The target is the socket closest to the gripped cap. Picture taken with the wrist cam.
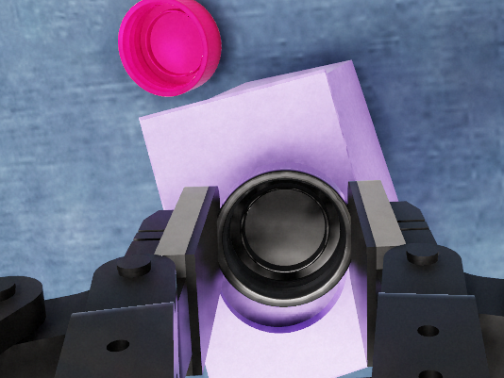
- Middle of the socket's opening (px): (282, 266)
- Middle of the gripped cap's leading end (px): (285, 225)
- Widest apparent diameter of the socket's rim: 135 px
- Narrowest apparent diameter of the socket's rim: 131 px
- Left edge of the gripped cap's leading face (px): (218, 225)
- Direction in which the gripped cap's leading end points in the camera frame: [-0.07, -0.12, 0.99]
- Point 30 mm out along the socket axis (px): (291, 289)
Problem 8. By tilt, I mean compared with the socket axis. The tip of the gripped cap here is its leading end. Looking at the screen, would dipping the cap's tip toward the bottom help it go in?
Yes
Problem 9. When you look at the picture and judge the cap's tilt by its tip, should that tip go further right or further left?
The tip should go further left.
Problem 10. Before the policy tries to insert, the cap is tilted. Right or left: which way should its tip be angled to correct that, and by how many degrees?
Left, 4 degrees
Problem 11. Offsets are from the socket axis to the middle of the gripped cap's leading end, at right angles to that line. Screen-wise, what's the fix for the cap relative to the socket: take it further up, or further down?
Take it further down on the screen.
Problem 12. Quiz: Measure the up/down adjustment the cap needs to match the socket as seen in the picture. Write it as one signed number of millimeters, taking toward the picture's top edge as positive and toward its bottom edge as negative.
-9.6 mm
